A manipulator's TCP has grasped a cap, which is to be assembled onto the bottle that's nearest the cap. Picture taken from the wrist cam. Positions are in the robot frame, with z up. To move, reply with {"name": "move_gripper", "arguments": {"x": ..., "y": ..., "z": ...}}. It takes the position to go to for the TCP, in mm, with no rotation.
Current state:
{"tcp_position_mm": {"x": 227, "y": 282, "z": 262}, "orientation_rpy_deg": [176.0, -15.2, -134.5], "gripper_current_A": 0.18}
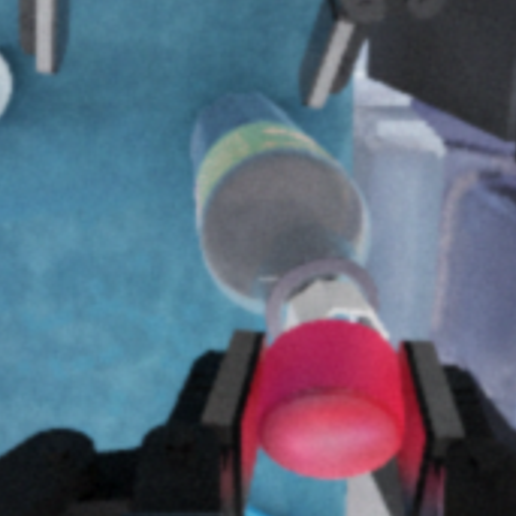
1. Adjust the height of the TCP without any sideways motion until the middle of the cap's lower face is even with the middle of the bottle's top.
{"name": "move_gripper", "arguments": {"x": 227, "y": 282, "z": 244}}

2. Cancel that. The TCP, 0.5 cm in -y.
{"name": "move_gripper", "arguments": {"x": 227, "y": 277, "z": 262}}
